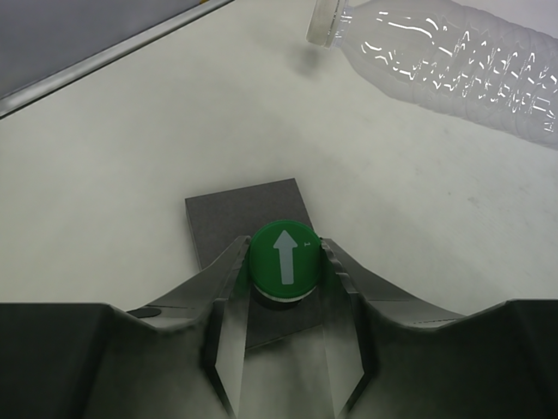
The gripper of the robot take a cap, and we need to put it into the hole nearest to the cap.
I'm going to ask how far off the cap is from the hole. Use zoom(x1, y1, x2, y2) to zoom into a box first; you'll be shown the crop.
zoom(200, 200, 340, 340)
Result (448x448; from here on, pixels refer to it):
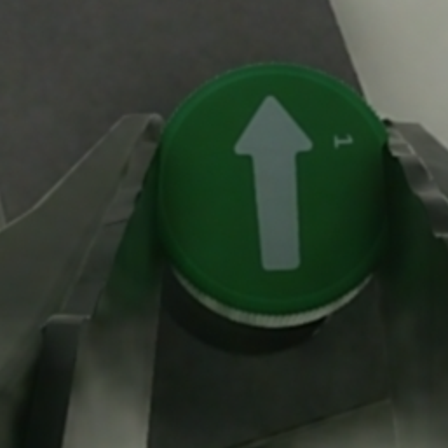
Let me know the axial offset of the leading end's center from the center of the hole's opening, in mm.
29.3
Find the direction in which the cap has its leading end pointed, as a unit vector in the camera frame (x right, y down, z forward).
[-0.01, 0.32, 0.95]
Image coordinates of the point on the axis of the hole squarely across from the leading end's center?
[294, 185]
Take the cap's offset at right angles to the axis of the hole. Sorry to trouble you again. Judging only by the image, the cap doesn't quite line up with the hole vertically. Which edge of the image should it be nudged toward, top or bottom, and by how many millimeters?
Top, 2.5 mm
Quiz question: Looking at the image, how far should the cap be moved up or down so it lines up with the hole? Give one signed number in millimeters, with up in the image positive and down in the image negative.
+2.5 mm
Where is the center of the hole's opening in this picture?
[249, 245]
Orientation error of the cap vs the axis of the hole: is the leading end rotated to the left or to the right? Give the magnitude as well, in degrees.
11° right
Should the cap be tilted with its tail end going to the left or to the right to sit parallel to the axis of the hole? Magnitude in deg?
11° right
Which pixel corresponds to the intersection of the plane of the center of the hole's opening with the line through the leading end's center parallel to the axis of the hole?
[231, 260]
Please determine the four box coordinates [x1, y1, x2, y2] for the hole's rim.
[143, 143, 352, 354]
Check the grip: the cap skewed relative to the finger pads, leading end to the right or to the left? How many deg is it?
1° left
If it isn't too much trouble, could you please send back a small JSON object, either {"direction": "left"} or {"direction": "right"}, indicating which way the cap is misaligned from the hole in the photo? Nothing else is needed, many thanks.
{"direction": "left"}
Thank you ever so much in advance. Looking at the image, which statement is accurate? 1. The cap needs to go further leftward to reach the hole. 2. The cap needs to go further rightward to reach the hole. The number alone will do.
2
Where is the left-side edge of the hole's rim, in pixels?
[143, 239]
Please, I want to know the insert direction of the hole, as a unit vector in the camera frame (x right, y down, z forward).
[-0.19, 0.42, 0.89]
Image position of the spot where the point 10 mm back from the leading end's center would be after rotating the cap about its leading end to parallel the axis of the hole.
[291, 178]
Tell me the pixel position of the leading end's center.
[273, 202]
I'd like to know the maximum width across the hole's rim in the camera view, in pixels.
215
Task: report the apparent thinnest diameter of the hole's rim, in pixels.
204
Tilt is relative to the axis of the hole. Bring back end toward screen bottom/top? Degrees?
Toward screen top, 7°
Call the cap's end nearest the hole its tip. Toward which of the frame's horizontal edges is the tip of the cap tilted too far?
Toward the top edge
